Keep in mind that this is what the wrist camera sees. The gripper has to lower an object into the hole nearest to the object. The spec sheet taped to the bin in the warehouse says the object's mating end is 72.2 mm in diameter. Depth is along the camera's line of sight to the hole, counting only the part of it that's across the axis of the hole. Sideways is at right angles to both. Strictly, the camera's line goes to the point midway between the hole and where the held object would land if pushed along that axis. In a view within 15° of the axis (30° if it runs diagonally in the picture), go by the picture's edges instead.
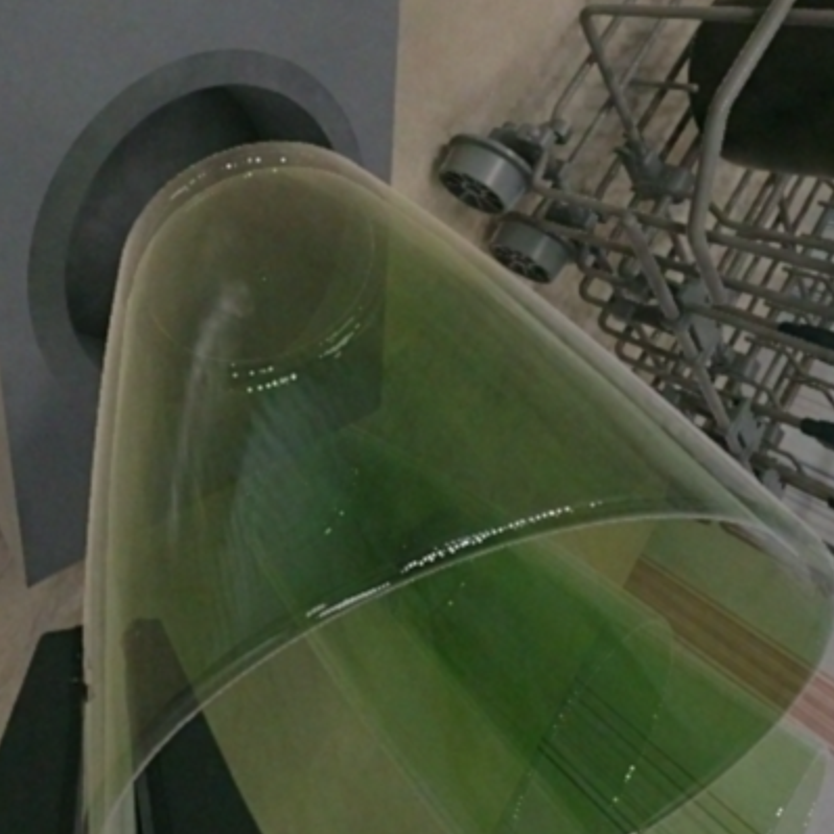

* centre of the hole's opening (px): (223, 248)
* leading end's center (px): (259, 265)
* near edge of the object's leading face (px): (154, 192)
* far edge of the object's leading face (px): (347, 326)
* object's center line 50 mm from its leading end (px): (341, 448)
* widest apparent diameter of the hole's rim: 336 px
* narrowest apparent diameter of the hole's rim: 258 px
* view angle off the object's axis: 38 degrees
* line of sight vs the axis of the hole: 40 degrees
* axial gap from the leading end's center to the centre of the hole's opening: 12.3 mm
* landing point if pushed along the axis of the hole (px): (228, 247)
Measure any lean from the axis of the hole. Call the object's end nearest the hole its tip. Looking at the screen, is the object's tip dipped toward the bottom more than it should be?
No
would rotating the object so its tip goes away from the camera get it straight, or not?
no
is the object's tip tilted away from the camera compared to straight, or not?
yes
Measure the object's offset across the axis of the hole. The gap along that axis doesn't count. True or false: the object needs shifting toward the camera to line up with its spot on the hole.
True
